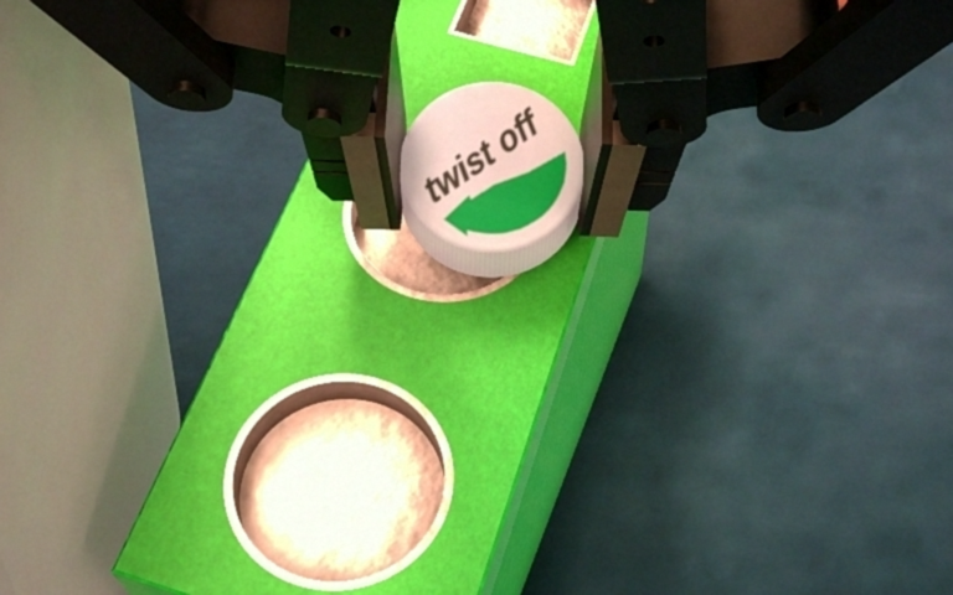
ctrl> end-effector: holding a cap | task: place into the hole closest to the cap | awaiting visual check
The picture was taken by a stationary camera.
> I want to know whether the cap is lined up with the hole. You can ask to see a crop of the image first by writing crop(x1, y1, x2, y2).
crop(240, 0, 780, 540)
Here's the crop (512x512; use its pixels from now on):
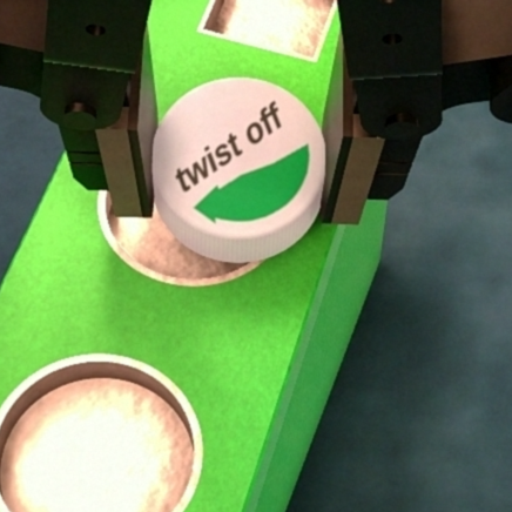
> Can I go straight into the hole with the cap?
No. Swing the cap's back end 12° to the far side, pivoting on its leading end. Move the cap 8.3 mm left and 1.7 mm to the near side. Then guide it straight in.
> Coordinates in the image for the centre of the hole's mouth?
x=194, y=201
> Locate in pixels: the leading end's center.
x=238, y=180
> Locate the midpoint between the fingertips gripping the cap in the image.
x=238, y=159
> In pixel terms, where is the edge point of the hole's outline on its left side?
x=105, y=200
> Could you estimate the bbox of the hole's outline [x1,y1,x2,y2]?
[105, 129, 283, 279]
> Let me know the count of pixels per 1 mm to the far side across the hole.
4.3
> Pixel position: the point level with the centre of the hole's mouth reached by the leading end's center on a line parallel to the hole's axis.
x=237, y=195
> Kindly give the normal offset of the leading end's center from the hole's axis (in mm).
8.5 mm
